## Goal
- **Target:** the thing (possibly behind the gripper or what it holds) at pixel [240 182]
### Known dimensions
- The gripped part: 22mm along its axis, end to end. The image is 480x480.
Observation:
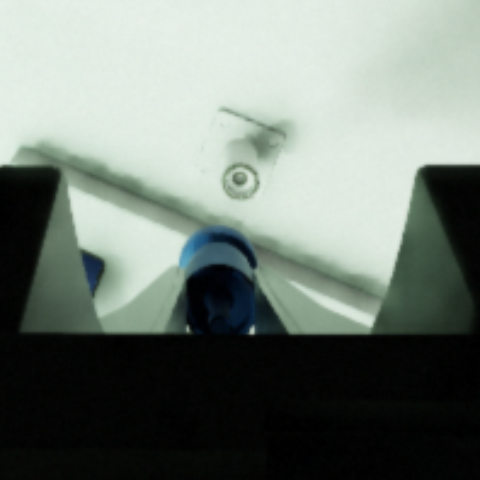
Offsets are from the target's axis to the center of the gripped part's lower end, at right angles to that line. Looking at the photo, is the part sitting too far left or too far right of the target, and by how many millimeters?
Too far left, 4.7 mm
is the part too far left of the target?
yes
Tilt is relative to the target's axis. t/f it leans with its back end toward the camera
true
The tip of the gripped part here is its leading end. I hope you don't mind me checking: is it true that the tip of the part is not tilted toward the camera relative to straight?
Yes
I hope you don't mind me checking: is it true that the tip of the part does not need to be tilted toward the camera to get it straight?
No
